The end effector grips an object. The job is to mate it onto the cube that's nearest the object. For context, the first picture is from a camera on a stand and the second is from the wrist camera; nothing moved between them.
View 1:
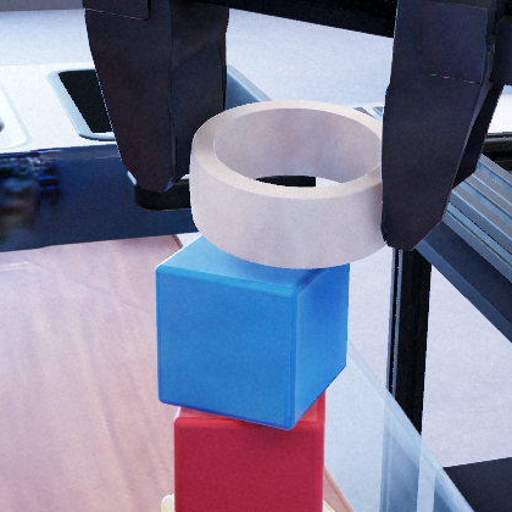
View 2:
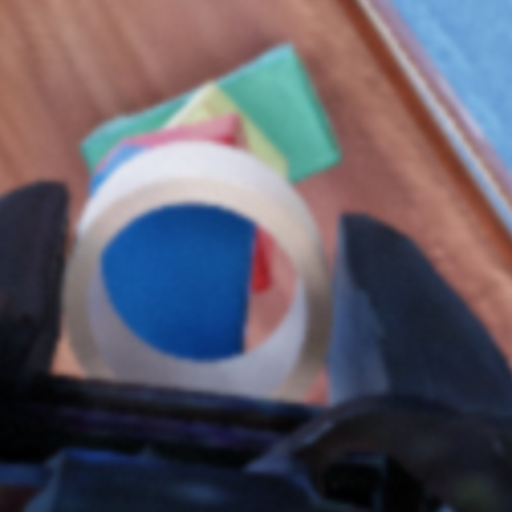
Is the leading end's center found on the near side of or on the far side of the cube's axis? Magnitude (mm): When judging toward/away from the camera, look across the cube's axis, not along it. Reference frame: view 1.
far side, 2.4 mm
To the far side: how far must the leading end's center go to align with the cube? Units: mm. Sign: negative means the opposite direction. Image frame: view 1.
-2.4
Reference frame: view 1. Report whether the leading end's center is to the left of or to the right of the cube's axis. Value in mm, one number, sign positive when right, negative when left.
7.6
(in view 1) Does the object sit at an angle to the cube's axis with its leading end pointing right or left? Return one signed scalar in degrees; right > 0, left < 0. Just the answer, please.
-1
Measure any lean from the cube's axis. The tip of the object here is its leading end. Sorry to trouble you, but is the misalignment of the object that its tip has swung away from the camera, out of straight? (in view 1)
Yes
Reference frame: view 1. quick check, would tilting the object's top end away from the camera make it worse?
no
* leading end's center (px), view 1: (295, 214)
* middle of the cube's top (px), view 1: (255, 250)
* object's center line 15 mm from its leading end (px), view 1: (298, 144)
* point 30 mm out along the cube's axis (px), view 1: (257, 99)
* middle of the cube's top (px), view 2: (164, 277)
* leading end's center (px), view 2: (199, 263)
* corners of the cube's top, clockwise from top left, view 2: (90, 174), (258, 197), (240, 385), (70, 358)
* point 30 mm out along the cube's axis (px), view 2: (137, 346)
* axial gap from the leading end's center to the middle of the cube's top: 6.7 mm
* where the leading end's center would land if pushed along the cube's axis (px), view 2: (203, 251)
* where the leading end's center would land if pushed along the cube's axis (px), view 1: (295, 246)
